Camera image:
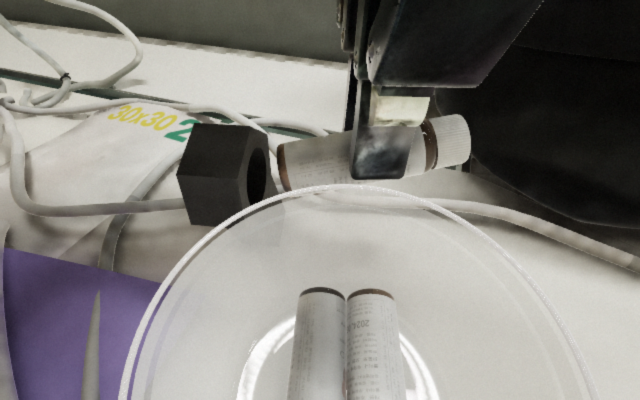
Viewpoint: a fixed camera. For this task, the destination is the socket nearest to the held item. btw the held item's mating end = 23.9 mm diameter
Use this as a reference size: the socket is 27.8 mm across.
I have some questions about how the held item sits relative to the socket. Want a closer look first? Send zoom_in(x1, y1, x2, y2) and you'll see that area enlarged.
zoom_in(190, 40, 500, 350)
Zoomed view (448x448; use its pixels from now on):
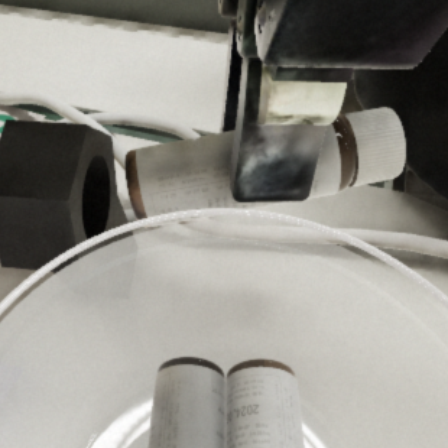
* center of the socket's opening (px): (97, 199)
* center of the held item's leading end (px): (133, 190)
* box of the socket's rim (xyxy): [81, 154, 110, 244]
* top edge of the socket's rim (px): (100, 154)
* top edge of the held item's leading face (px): (125, 151)
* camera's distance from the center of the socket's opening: 14.3 cm
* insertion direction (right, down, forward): [-0.99, -0.08, 0.11]
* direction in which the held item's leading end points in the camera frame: [-0.98, 0.18, 0.05]
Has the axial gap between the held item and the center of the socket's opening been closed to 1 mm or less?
no
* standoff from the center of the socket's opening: 12 mm
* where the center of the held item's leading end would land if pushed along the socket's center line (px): (96, 187)
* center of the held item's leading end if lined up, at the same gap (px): (134, 202)
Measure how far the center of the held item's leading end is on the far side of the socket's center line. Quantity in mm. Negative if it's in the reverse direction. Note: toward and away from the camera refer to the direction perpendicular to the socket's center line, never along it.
-2
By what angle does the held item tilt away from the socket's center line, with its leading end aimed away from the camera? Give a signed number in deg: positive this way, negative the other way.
-4
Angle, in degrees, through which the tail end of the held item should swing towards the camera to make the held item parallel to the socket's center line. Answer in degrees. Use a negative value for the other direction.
+4
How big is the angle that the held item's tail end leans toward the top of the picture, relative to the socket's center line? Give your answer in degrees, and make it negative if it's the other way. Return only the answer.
+14
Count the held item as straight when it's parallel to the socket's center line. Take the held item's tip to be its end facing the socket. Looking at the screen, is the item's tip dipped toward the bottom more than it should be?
Yes
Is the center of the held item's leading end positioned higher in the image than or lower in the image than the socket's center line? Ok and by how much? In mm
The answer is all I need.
4 mm higher
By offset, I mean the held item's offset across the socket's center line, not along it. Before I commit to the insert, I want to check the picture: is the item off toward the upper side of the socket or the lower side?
It's off toward the upper side in the picture.
